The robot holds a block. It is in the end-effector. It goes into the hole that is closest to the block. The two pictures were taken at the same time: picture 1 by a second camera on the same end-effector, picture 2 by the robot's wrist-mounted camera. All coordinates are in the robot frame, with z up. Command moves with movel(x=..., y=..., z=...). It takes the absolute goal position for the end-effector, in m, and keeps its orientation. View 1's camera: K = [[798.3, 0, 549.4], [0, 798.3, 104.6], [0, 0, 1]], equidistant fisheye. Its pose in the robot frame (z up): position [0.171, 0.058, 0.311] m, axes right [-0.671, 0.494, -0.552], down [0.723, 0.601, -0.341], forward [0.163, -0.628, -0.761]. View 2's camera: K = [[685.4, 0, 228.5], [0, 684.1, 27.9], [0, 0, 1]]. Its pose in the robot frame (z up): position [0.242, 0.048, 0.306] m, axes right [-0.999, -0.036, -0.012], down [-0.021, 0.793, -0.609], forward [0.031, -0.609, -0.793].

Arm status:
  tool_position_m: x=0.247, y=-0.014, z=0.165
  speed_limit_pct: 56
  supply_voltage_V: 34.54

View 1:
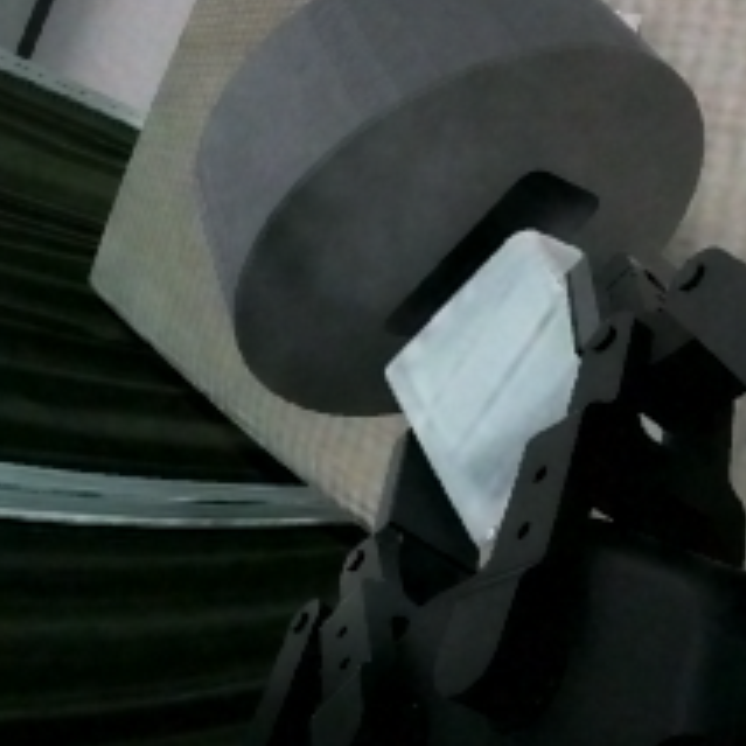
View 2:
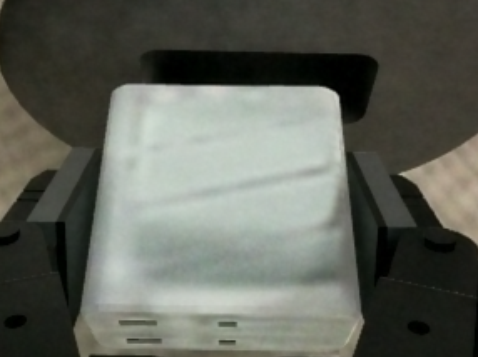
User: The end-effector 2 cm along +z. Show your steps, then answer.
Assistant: Now at x=0.247, y=-0.014, z=0.165
Move by x=0.000, y=0.000, z=0.020
x: 0.247 + 0.000 = 0.247
y: -0.014 + 0.000 = -0.014
z: 0.165 + 0.020 = 0.185
Answer: movel(x=0.247, y=-0.014, z=0.185)

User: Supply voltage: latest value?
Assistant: 34.54 V

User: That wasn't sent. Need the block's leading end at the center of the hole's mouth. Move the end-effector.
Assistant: movel(x=0.239, y=-0.023, z=0.162)
